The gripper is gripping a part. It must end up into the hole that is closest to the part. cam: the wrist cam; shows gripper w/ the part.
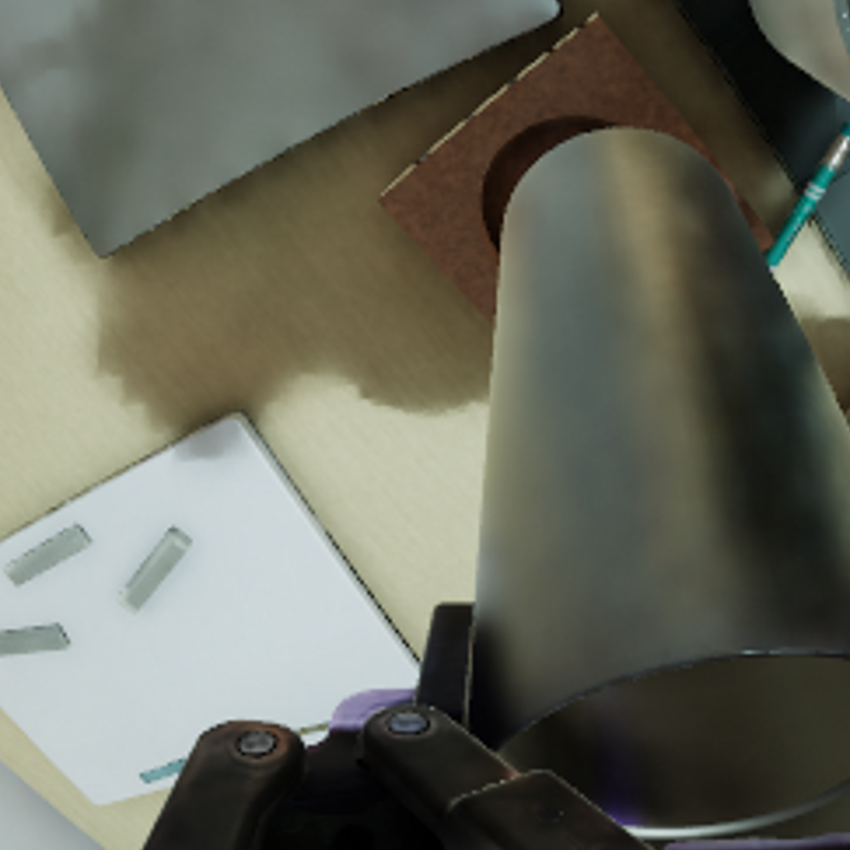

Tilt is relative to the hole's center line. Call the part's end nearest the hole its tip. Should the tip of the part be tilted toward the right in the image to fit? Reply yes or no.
yes
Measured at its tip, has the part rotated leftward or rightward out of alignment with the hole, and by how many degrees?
Leftward, 3°
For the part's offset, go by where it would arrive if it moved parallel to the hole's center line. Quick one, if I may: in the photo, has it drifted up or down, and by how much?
Up, 10 mm
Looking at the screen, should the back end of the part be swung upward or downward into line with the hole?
upward
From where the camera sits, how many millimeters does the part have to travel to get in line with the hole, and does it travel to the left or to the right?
14 mm, to the left
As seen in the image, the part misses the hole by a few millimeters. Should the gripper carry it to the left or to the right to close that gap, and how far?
To the left, 14 mm
